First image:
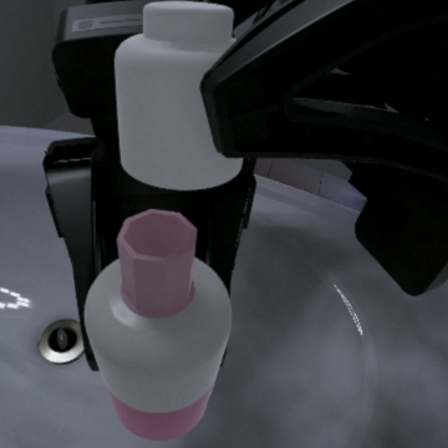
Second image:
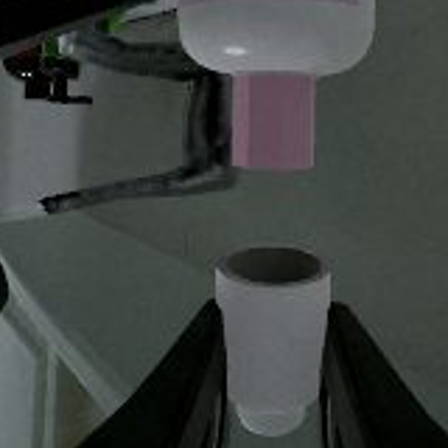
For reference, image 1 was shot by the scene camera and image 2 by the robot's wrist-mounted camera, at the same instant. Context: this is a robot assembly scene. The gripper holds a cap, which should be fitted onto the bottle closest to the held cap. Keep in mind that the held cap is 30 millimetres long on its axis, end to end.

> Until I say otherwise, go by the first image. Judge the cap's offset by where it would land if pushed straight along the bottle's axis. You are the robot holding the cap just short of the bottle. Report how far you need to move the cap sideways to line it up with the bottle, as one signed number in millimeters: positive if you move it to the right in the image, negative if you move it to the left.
-4.4 mm

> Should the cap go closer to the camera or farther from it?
Closer

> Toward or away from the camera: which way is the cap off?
Away from the camera
